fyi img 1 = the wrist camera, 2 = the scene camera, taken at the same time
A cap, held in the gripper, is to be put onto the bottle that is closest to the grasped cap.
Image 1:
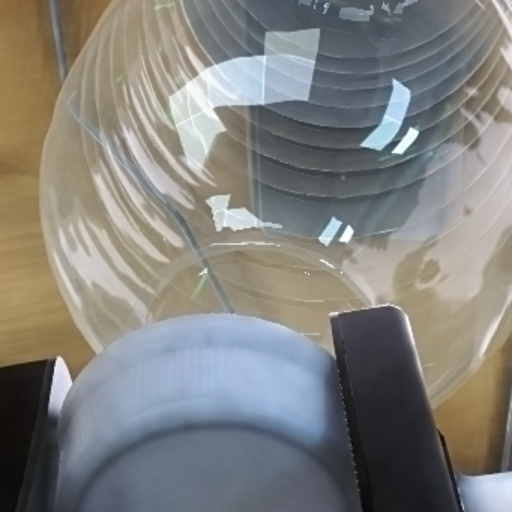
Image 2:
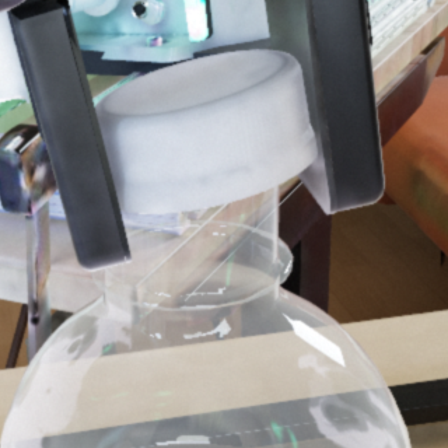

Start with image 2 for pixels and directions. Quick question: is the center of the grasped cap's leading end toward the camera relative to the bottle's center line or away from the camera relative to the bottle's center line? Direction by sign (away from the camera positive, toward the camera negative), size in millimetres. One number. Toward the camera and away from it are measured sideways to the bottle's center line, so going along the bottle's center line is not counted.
0
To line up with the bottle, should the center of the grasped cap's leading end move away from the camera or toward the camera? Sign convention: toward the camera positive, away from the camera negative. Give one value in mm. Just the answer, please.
0
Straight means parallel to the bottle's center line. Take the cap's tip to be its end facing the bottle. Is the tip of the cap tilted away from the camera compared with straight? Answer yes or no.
no
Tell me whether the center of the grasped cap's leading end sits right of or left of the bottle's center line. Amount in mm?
3 mm right
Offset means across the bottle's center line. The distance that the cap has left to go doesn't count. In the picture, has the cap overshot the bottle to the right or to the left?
It has overshot to the right.
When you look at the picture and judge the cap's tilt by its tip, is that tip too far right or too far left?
The tip is too far right.
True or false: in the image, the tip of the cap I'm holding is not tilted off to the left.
True
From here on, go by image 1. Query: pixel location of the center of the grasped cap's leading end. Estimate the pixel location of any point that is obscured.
(213, 440)
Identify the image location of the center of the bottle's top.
(259, 369)
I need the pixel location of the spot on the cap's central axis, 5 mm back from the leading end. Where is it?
(214, 476)
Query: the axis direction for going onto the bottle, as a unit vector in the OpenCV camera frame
[0.10, -0.54, 0.83]
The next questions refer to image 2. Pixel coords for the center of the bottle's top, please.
(188, 254)
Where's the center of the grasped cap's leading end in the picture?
(206, 170)
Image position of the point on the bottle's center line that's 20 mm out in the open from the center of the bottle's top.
(184, 116)
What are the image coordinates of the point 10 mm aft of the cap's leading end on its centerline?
(192, 99)
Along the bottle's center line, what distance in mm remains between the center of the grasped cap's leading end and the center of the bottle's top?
12 mm
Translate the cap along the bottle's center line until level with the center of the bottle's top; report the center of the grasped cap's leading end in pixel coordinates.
(208, 254)
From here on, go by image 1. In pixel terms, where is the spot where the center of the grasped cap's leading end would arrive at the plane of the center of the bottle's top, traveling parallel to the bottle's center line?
(232, 364)
